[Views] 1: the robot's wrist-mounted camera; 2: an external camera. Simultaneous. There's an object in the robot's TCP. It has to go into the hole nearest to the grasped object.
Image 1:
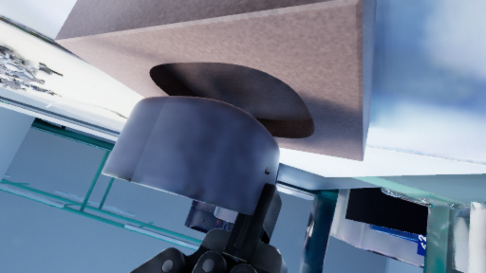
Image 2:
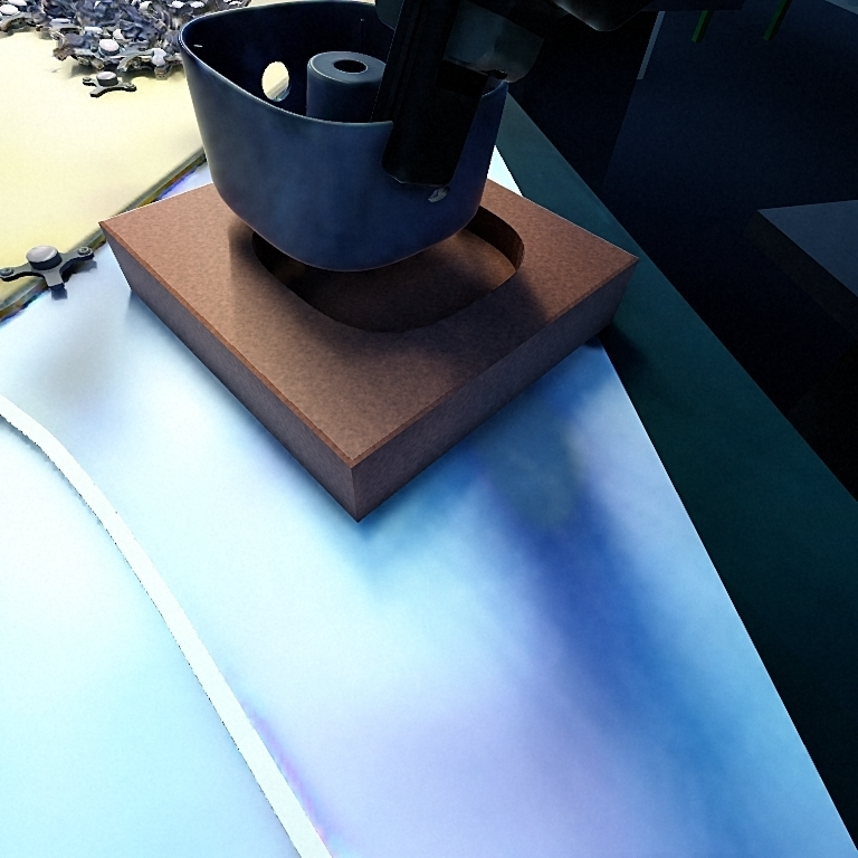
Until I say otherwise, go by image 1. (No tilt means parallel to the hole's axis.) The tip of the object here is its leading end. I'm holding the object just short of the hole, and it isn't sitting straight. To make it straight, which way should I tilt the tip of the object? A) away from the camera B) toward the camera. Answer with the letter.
B
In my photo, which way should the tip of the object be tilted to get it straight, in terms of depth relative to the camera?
Toward the camera
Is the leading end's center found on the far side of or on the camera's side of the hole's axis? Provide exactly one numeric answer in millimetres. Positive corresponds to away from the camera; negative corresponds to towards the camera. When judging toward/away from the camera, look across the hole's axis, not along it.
13.1
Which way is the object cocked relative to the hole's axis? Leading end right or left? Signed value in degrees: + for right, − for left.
-1.0
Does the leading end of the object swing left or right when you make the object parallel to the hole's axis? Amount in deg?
right, 1.0°
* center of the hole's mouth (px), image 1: [234, 108]
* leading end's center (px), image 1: [213, 126]
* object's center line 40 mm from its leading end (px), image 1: [192, 192]
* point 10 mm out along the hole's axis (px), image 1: [229, 124]
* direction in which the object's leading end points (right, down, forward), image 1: [0.26, -0.92, 0.30]
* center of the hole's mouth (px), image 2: [390, 240]
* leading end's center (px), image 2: [350, 199]
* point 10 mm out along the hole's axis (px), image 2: [390, 214]
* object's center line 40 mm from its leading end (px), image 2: [349, 65]
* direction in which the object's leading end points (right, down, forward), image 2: [-0.12, 0.60, 0.79]
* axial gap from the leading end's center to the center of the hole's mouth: 10.9 mm
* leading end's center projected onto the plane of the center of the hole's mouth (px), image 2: [352, 227]
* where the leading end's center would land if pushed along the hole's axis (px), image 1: [218, 110]
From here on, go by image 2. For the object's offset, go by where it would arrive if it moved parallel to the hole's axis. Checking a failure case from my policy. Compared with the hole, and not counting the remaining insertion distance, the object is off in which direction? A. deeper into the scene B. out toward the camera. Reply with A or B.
A
